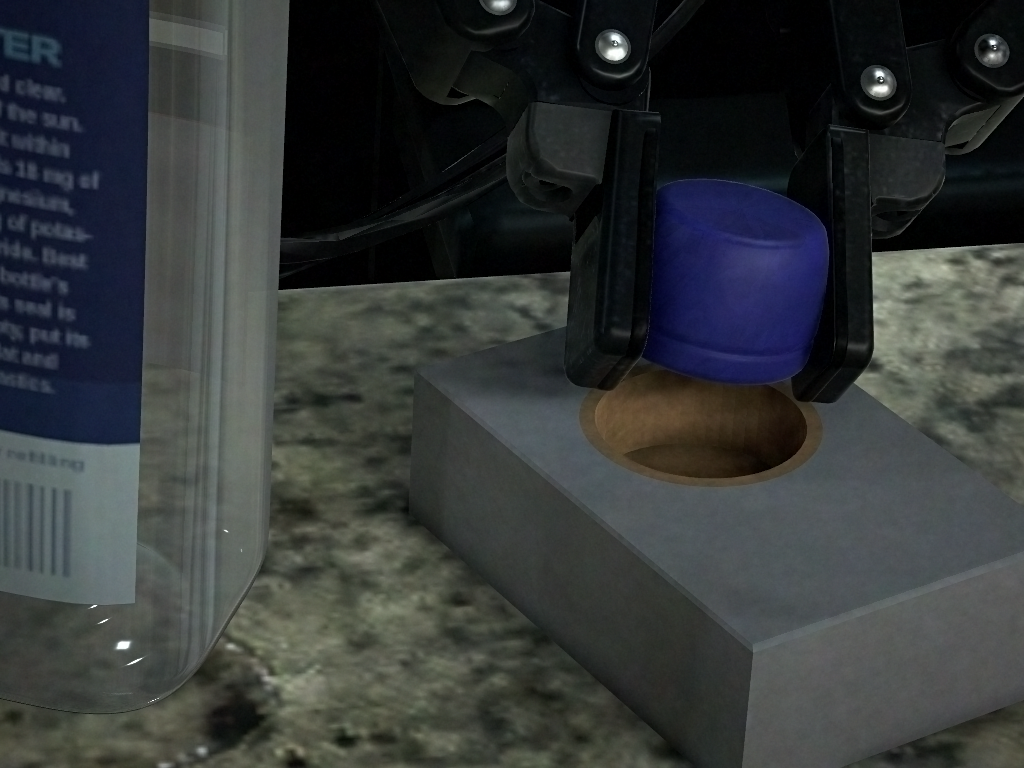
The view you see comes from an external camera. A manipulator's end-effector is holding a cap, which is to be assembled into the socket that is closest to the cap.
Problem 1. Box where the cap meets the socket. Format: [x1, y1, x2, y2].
[450, 130, 890, 570]
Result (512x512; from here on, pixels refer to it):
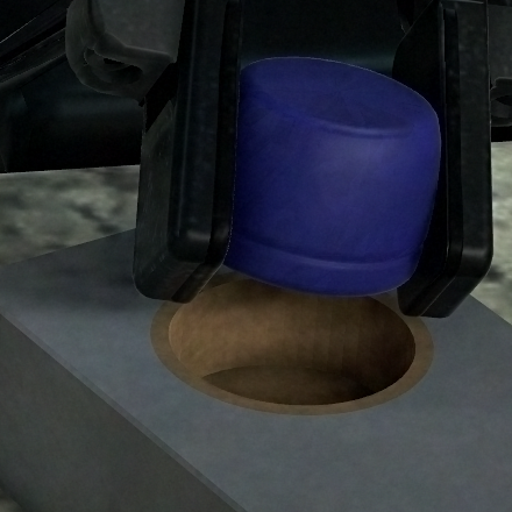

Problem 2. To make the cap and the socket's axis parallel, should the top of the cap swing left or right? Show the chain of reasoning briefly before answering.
Leading end at [300, 254]
20 mm back along its center line: [331, 114]
If it were straight, that would be at [312, 119]
The difference has a component of 18.9 px right
At about 7.78 px/mm, that's 18.9 / 7.78 = 2.4 mm
Its top leans asin(2.4 / 20) = 7° that way, so its leading end points left
=> left

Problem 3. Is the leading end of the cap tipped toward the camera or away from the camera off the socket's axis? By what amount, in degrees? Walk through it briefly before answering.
If it were straight, the cap would be seen about 60° from end-on
It's seen about 67° from end-on
Its top leans 67 - 60 = 7° away from the camera, so its leading end points toward the camera
=> toward, 7°

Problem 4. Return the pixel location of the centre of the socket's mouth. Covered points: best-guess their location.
[292, 339]

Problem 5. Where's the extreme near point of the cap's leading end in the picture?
[298, 299]

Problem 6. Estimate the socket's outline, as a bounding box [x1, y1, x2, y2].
[168, 277, 415, 405]

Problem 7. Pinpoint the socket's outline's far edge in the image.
[297, 277]

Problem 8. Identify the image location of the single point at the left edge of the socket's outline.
[168, 329]

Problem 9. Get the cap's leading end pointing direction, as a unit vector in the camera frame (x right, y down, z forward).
[-0.18, 0.90, 0.40]

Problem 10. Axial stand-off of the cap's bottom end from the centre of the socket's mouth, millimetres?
13.2 mm

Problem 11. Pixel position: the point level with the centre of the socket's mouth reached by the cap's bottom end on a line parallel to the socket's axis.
[292, 340]

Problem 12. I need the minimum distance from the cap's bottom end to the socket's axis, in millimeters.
0.2 mm
